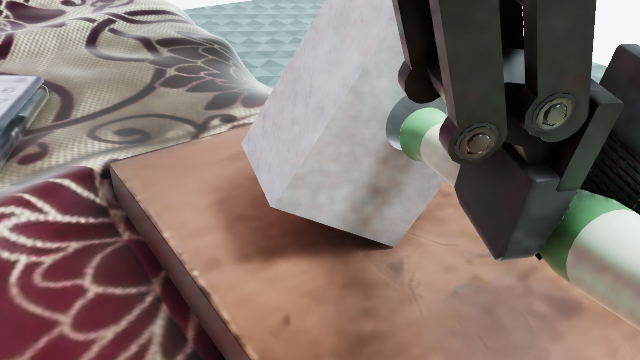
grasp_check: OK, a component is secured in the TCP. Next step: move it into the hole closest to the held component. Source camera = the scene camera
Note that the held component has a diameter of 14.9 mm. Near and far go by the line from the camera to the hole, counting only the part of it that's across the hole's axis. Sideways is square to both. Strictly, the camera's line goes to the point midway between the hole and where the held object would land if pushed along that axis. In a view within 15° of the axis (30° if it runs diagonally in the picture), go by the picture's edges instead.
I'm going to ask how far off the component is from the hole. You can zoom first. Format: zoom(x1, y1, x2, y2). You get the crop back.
zoom(380, 70, 520, 210)
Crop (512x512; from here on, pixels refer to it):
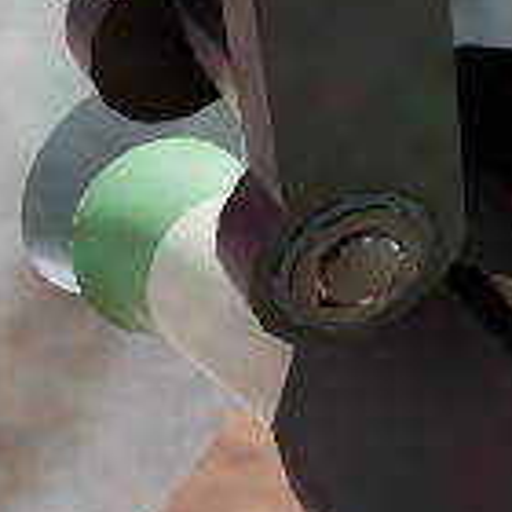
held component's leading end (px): (156, 230)
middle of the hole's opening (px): (133, 186)
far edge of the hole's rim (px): (199, 247)
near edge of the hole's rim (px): (61, 120)
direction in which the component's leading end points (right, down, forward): [-0.22, -0.35, 0.91]
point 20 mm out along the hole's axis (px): (279, 318)
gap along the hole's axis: 4.3 mm
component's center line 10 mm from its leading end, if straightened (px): (227, 296)
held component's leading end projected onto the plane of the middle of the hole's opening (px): (127, 204)
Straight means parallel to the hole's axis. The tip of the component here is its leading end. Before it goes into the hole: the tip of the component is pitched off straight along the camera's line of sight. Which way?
Away from the lens
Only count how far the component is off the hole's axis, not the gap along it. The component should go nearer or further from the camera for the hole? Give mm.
Nearer, 0.9 mm.
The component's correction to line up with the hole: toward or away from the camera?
Toward
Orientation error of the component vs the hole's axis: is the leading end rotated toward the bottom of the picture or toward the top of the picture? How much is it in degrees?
down, 5°
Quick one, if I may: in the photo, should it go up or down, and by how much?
Up, 1.3 mm
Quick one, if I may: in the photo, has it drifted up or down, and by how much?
Down, 1.3 mm
